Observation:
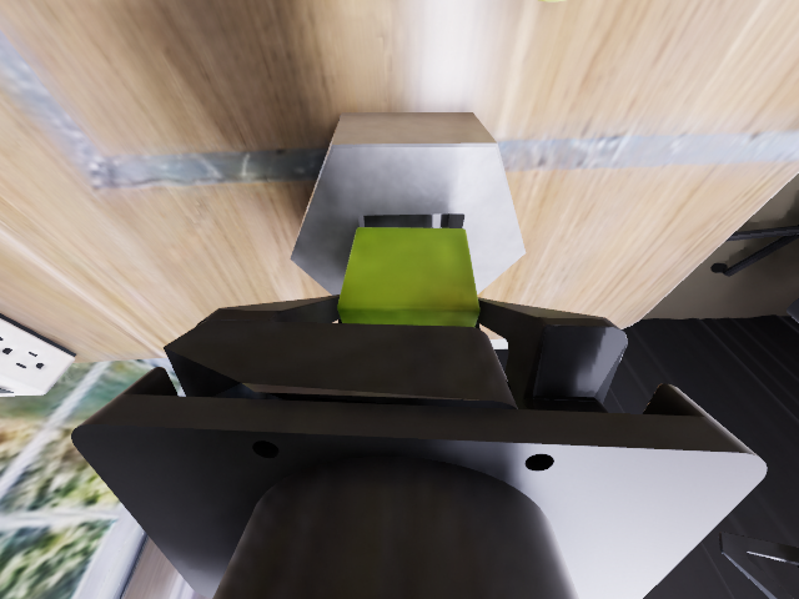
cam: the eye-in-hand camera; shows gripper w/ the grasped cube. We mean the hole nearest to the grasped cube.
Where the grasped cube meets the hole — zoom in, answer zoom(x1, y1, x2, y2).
zoom(300, 180, 490, 370)
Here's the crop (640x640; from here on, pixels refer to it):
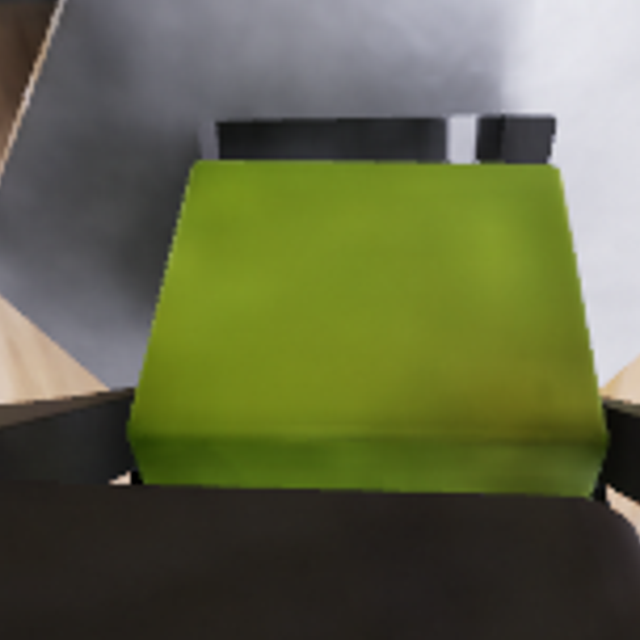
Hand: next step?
Swing the grasped cube's rear end 6.1° right, pivoting on its leading end. Shift the grasped cube 1 mm right. Then guide it straight in.
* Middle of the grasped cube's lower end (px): (373, 292)
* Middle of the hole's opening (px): (372, 259)
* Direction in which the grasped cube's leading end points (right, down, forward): [0.05, -0.77, 0.63]
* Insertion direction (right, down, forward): [-0.05, -0.75, 0.66]
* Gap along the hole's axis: 9 mm
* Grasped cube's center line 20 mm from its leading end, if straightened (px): (383, 375)
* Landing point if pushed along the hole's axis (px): (369, 260)
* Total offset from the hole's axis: 1 mm
